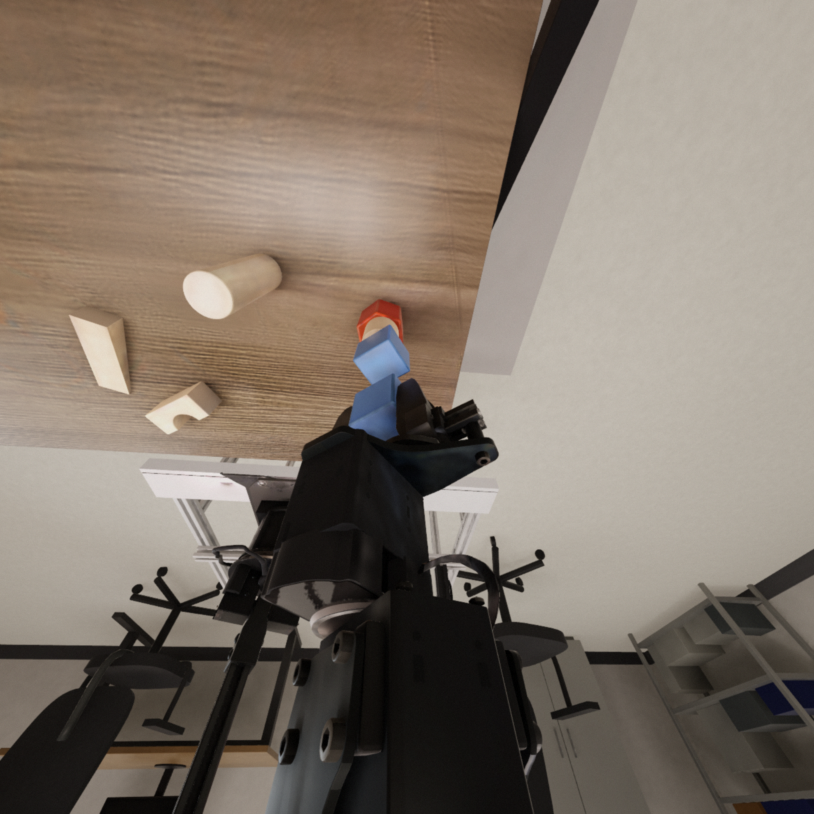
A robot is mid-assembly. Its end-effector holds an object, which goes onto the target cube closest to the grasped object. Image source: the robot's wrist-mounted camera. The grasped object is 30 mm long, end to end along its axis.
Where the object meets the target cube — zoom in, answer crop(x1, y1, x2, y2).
crop(290, 290, 460, 460)
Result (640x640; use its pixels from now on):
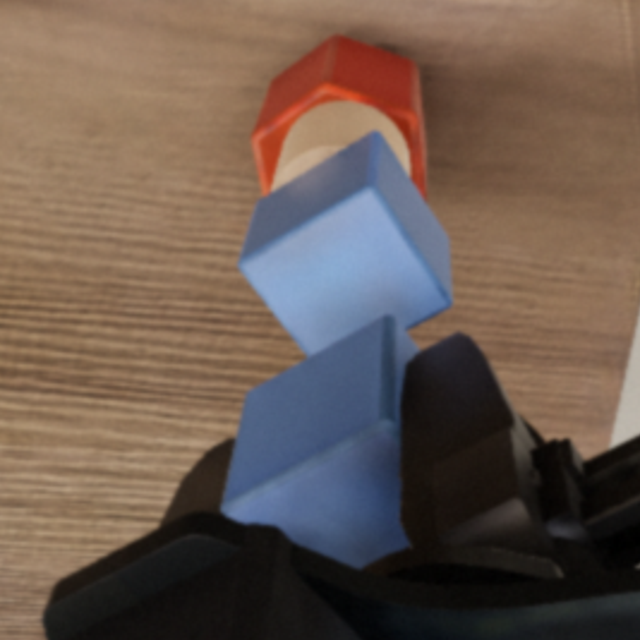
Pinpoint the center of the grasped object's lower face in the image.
[366, 414]
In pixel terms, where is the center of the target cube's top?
[346, 286]
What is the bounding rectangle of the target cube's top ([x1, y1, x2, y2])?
[232, 182, 456, 379]
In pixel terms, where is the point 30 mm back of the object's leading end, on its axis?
[359, 533]
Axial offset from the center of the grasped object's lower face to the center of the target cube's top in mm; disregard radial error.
27.7 mm
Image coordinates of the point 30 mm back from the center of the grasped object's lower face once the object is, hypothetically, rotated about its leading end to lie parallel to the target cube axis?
[358, 530]
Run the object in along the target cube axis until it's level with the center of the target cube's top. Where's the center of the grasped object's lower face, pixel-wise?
[372, 332]
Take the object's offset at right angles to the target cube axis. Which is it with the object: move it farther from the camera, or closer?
Move it closer to the camera, 8.9 mm.
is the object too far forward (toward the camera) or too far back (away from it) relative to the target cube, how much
too far back, 8.9 mm
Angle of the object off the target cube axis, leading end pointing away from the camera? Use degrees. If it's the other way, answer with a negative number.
-1
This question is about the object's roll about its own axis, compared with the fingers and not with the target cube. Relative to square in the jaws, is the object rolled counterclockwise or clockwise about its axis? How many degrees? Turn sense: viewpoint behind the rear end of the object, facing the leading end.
0°
